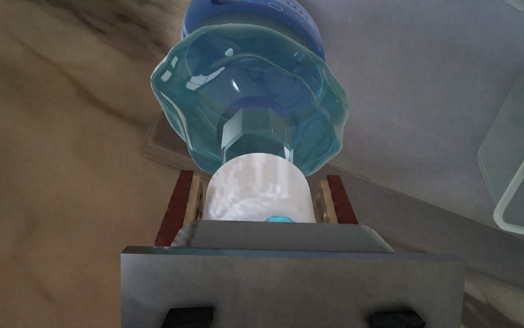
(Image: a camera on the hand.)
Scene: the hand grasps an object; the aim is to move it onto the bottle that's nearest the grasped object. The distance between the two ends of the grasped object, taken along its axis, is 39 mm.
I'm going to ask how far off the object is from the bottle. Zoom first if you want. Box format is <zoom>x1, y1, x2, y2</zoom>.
<zoom>150, 90, 320, 260</zoom>
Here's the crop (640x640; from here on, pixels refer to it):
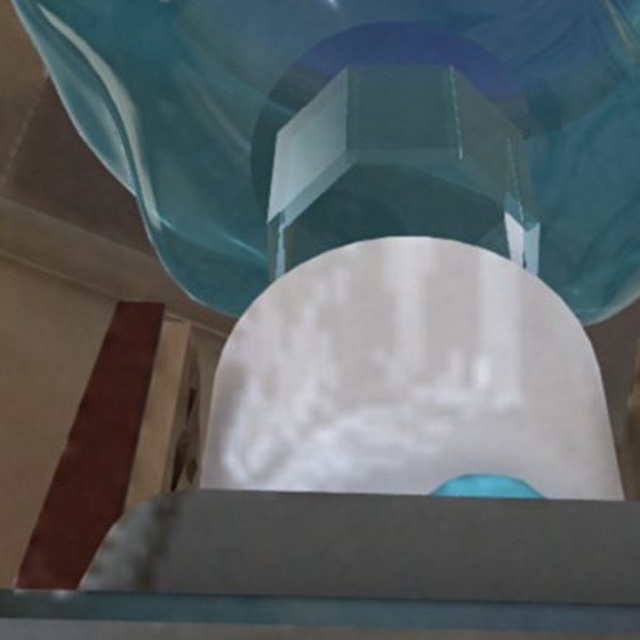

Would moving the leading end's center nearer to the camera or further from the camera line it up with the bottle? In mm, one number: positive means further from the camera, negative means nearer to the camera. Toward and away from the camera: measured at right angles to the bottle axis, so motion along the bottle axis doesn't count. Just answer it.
-2.1
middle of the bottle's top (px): [403, 273]
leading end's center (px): [408, 411]
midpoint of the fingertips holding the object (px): [409, 448]
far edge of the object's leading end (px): [414, 568]
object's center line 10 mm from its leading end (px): [409, 483]
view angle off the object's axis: 32 degrees
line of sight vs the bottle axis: 28 degrees
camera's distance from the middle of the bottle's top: 15.5 cm
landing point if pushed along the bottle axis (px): [403, 294]
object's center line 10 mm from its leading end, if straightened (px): [410, 483]
